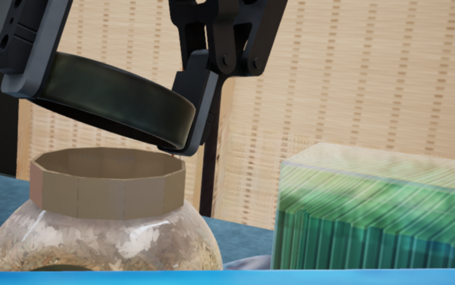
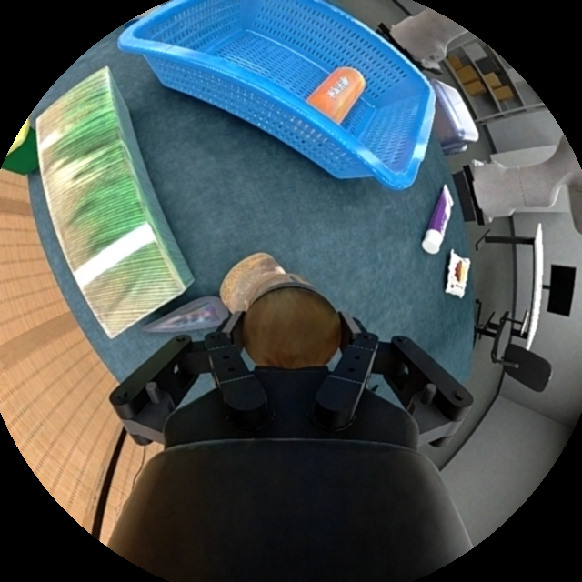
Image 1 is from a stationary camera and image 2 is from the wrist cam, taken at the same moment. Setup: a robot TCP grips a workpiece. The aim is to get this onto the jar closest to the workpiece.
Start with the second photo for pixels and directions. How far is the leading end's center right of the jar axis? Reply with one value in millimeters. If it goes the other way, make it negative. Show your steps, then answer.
Leading end at (291, 326), jar at (285, 312)
Gap along the axis ≈ 13.2 mm
Pushed straight on, it lands at (285, 321)
Its miss has a component of 0.2 px left
Scale that way ≈ 1.25 px/mm
Offset = 0.2 / 1.25 = 0.2 mm
Answer: -0.2
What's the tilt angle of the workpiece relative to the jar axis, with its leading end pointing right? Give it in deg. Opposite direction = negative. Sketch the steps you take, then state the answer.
Leading end at (291, 326)
10 mm back along its center line: (291, 332)
If it were straight, that would be at (296, 331)
The difference has a component of 4.9 px left
At about 1.4 px/mm, that's 4.9 / 1.4 = 3.5 mm
Its tail end leans asin(3.5 / 10) = 20° that way, so its leading end points right
Answer: 20
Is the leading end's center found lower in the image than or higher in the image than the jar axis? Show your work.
Leading end at (291, 326), jar at (285, 312)
Gap along the axis ≈ 13.2 mm
Pushed straight on, it lands at (285, 321)
Its miss has a component of 9.8 px down in the image
Scale that way ≈ 1.26 px/mm
Offset = 9.8 / 1.26 = 7.8 mm
Answer: lower
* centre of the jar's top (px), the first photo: (111, 161)
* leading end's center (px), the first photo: (103, 124)
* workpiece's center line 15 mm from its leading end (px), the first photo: (116, 88)
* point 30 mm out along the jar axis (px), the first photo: (114, 83)
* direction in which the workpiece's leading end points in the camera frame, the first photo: [-0.30, 0.95, -0.12]
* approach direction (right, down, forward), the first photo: [-0.08, 0.98, 0.17]
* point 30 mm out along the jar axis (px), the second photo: (300, 322)
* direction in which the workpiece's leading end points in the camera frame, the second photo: [0.01, -0.21, 0.98]
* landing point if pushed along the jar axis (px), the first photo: (102, 157)
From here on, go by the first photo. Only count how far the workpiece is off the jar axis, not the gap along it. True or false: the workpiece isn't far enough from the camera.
False
